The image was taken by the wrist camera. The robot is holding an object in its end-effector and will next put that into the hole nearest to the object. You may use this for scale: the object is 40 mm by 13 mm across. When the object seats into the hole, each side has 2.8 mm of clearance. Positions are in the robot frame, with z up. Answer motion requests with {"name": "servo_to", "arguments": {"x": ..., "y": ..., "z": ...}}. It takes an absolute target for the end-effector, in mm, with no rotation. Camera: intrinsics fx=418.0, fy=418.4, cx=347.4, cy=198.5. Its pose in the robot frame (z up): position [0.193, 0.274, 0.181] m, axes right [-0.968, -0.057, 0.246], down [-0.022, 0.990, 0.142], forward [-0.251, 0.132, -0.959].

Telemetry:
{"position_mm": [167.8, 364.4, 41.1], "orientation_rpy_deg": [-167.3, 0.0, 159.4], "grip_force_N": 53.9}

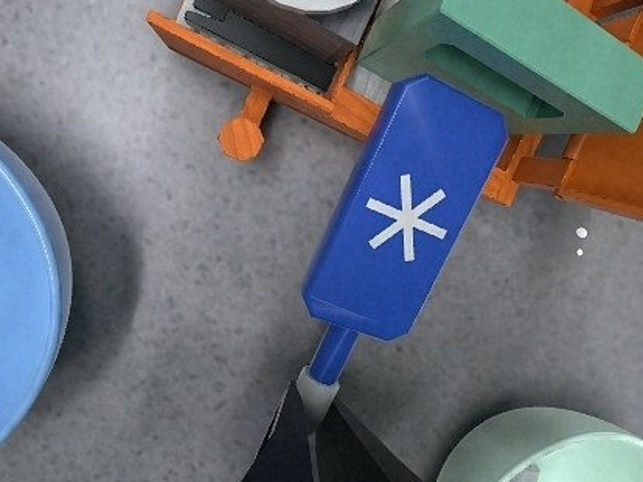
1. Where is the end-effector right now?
[167.8, 364.4, 41.1]

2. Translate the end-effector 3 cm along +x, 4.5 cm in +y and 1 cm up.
{"name": "servo_to", "arguments": {"x": 197.8, "y": 409.4, "z": 51.1}}
